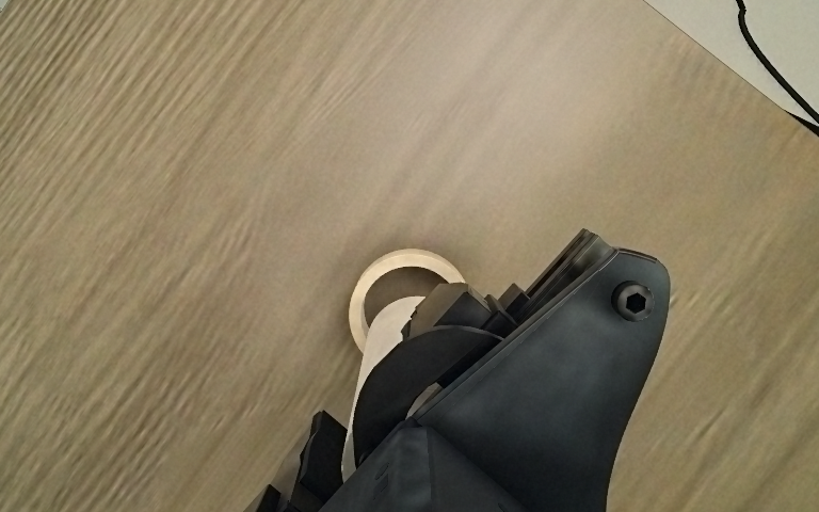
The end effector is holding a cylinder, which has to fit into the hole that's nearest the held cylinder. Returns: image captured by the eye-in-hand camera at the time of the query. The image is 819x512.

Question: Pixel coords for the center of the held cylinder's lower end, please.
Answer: [417, 345]
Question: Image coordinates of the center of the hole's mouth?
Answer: [411, 316]
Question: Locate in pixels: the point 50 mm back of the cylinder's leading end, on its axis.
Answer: [419, 399]
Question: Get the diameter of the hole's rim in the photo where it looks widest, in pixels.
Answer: 100 px
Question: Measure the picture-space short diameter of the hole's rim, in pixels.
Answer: 98 px
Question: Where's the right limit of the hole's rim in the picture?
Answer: [461, 316]
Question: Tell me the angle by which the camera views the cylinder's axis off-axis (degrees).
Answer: 14°
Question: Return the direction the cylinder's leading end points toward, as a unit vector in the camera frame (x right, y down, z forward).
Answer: [0.00, -0.13, 0.99]
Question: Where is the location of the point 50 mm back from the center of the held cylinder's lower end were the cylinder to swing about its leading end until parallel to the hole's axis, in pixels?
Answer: [416, 398]
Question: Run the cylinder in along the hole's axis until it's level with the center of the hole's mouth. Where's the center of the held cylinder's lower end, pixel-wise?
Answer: [417, 321]
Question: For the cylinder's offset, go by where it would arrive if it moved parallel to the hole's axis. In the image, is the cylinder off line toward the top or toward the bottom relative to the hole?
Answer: Toward the bottom
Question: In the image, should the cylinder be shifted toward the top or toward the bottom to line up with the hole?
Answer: Toward the top
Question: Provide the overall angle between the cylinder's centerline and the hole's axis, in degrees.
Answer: 1°
